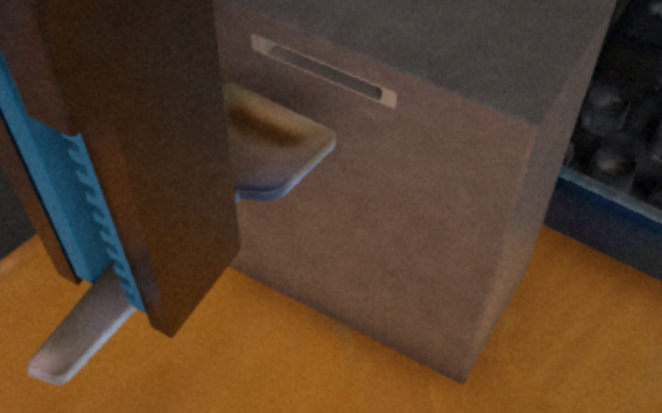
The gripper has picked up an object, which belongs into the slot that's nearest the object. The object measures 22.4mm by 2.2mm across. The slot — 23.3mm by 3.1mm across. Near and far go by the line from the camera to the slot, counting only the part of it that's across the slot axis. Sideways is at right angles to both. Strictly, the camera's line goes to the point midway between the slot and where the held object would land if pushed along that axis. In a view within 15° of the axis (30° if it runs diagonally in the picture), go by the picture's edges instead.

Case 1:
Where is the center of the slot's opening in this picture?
(322, 70)
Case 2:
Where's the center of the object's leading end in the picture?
(282, 107)
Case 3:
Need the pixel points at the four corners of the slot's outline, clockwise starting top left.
(264, 39), (382, 88), (381, 101), (264, 53)
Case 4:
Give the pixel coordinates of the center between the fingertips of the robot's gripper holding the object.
(149, 258)
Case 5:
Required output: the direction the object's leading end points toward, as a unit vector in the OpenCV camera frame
[0.52, -0.65, 0.56]
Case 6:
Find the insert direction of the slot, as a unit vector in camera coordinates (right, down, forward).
[0.51, -0.67, 0.55]
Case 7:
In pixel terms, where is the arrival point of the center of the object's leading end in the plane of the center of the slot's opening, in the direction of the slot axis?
(320, 63)
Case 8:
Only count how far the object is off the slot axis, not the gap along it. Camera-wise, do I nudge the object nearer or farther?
farther
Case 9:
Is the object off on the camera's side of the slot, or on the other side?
the camera's side
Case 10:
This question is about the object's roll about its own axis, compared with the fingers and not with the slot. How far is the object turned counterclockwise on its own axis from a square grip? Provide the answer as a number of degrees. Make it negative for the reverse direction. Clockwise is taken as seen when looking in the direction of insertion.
0
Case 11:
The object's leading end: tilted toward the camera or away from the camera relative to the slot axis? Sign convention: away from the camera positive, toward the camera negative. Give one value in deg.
1
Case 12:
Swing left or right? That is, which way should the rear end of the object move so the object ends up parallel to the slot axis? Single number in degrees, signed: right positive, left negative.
1
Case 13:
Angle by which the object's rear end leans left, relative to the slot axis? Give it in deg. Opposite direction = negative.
1
